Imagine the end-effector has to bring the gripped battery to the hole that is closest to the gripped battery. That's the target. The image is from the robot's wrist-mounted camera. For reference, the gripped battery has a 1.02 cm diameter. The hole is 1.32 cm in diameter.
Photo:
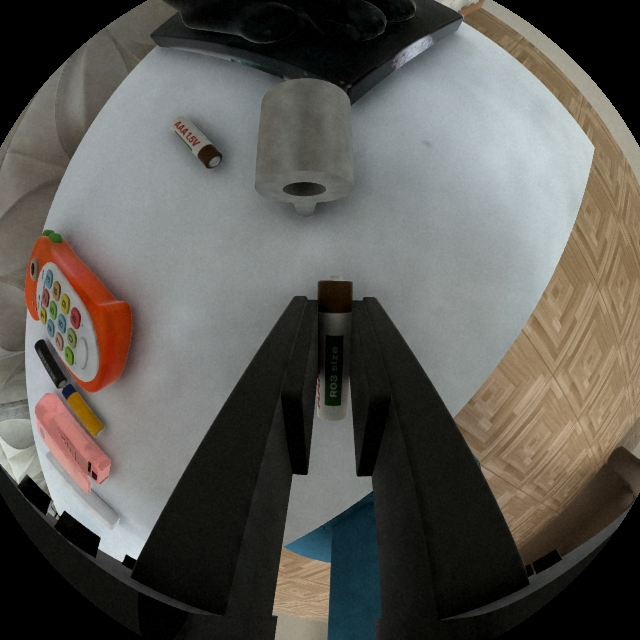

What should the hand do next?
Shift the gripped battery 9.0 mm to the left and 3.5 mm away from the viewer. Then push it straight in.
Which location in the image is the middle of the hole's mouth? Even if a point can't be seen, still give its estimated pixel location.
[304, 189]
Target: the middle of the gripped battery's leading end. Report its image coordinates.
[335, 275]
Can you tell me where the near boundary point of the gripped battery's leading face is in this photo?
[336, 275]
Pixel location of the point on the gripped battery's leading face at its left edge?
[318, 275]
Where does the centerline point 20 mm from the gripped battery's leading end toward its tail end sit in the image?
[334, 343]
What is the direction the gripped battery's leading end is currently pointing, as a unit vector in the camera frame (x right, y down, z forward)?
[0.01, -0.98, -0.19]
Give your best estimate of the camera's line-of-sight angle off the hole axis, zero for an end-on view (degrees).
70
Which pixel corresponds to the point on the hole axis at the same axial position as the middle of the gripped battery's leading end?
[304, 275]
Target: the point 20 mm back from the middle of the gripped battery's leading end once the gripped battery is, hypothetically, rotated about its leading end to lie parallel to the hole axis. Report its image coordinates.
[334, 344]
